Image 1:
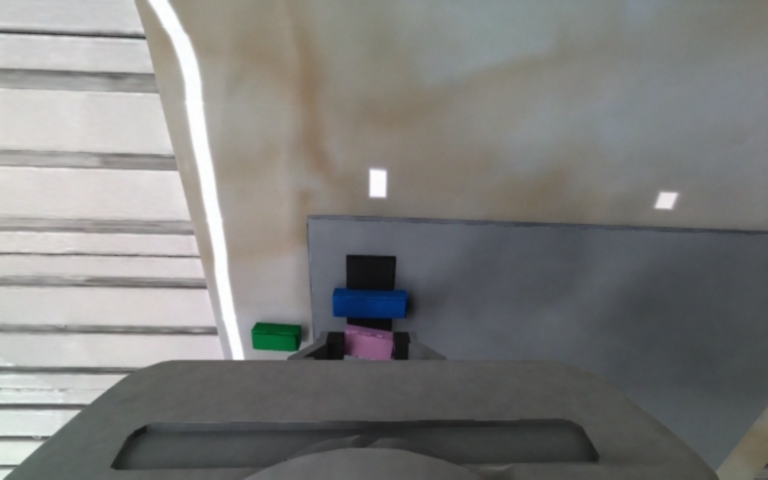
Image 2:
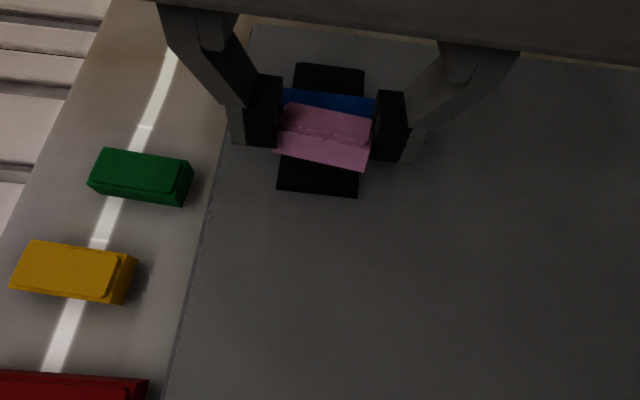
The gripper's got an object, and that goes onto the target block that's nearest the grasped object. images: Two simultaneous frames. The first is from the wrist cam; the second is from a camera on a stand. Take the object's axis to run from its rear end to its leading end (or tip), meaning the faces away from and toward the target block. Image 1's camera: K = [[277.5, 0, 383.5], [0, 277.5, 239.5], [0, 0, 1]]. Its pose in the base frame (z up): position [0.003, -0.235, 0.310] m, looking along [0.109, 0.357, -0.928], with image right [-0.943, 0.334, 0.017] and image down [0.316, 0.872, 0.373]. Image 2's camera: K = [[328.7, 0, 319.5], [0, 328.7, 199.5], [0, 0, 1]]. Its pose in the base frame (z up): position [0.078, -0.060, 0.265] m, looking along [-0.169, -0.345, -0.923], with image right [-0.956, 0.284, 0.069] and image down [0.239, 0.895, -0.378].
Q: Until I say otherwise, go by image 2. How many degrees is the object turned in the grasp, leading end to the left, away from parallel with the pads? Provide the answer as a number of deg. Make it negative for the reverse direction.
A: 0

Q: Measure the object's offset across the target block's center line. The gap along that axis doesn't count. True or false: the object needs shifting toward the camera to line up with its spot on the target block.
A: False

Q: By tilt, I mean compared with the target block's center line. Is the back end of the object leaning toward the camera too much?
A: No

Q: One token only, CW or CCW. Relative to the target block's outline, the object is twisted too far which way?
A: CW

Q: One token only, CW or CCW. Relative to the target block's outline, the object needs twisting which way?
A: CCW

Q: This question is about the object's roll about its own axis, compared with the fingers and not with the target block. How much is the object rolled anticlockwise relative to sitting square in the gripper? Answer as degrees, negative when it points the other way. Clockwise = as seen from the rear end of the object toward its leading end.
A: -10

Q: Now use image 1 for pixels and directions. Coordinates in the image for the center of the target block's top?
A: (369, 309)

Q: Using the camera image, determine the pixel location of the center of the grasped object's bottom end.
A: (368, 340)

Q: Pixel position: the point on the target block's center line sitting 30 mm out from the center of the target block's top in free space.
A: (368, 342)

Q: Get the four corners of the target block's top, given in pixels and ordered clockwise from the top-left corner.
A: (333, 299), (406, 301), (404, 319), (333, 317)

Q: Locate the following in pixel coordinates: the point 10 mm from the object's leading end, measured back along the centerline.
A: (368, 346)

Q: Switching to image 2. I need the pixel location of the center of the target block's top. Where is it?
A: (327, 106)

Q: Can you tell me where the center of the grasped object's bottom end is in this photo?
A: (322, 148)

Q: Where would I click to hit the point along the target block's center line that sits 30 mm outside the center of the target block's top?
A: (335, 43)

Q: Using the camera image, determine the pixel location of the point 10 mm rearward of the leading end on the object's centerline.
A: (326, 124)

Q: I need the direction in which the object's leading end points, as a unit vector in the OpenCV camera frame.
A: [-0.11, 0.67, 0.73]

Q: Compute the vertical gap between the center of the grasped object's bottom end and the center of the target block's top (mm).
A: 4.0 mm

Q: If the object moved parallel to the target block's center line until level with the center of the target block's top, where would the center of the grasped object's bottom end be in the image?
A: (321, 153)

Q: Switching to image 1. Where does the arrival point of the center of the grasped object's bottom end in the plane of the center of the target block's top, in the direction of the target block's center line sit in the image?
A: (368, 335)

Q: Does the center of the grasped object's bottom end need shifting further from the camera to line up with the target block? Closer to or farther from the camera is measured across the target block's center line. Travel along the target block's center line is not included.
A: No
